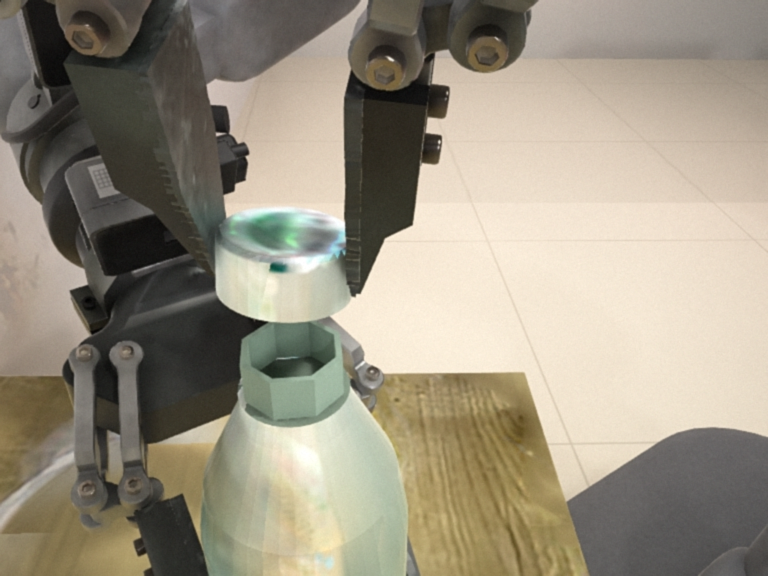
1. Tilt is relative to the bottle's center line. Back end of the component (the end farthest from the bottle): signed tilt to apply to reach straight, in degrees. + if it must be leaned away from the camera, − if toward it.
-6°
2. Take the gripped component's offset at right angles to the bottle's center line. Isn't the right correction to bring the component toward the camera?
Yes
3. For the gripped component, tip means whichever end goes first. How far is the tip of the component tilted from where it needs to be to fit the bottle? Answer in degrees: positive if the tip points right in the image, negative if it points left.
-6°
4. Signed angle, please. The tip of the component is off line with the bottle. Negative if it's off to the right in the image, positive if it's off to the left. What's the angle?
6°
